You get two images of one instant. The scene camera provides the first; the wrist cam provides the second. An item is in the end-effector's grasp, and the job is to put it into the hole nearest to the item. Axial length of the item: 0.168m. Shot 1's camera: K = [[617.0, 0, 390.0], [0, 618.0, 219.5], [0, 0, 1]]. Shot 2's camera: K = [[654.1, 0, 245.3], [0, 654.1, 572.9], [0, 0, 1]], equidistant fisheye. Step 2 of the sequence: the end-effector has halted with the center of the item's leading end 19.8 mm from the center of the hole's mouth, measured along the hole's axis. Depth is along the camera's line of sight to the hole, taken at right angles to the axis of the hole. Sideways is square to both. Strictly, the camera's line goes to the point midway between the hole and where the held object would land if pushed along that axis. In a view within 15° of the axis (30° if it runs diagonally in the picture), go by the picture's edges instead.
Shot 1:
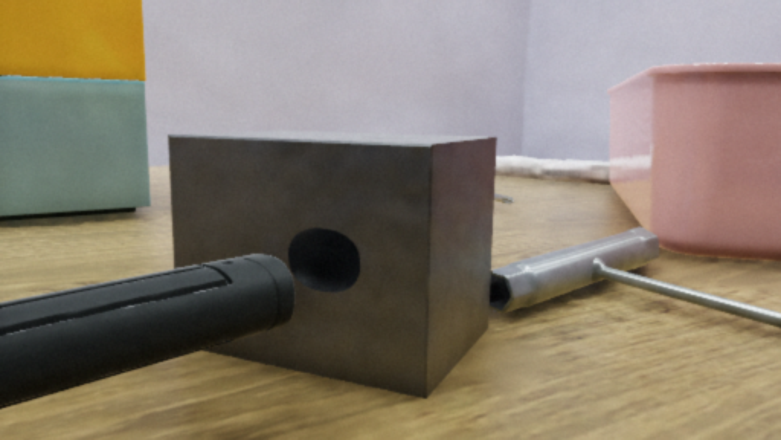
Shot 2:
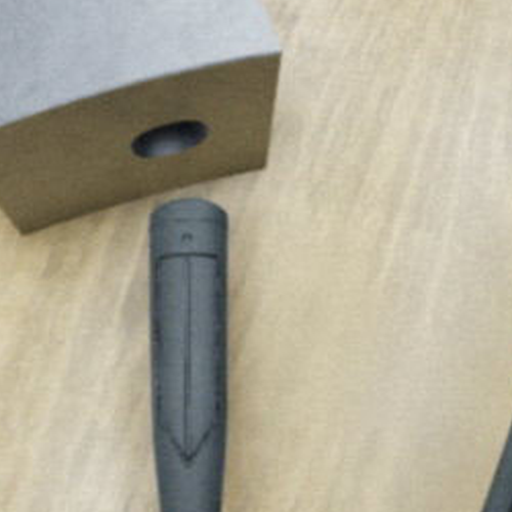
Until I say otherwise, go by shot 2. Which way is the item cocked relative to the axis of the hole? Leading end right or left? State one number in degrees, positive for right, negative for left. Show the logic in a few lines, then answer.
Leading end at (189, 209)
50 mm back along its center line: (188, 413)
If it were straight, that would be at (245, 405)
The difference has a component of 56.8 px left
At about 4.5 px/mm, that's 56.8 / 4.5 = 12.6 mm
Its tail end leans asin(12.6 / 50) = 15° that way, so its leading end points right
So: 15
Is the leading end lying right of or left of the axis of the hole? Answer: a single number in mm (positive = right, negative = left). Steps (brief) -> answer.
Leading end at (189, 209), hole at (169, 139)
Gap along the axis ≈ 19.8 mm
Pushed straight in, it lands at (169, 143)
Its miss has a component of 1.7 px left
Scale that way ≈ 4.15 px/mm
Offset = 1.7 / 4.15 = 0.4 mm
So: -0.4
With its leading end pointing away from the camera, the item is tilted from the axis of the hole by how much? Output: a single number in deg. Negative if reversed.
2
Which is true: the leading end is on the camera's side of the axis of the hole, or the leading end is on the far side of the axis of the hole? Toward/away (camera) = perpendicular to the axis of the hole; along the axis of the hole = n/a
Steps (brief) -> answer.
Shot 2: leading end at (189, 209), hole at (169, 139)
Shot 1: leading end at (272, 288), hole at (323, 260)
Let g be the gap along the axis, d the offset away from shot 2's camera, and s the offset to the right in shot 2
s ≈ -0.4 mm
In shot 2 it looks 17.8 mm out along the axis: 0.86 g + 0.52 d = 17.8
In shot 1 it looks 1.4 mm across the axis (down is positive): 0.93 d + 0.37 s = 1.4
Solving: g = 19.7 mm, d = 1.7 mm
So: Far side
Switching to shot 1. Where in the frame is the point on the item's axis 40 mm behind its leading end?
(70, 336)
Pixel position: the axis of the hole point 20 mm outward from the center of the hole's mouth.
(272, 280)
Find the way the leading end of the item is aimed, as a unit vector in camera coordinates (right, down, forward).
[0.63, -0.10, 0.77]
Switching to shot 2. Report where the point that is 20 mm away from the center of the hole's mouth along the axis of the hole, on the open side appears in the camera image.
(190, 206)
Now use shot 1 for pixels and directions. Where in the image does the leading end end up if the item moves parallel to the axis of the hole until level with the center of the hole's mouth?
(322, 267)
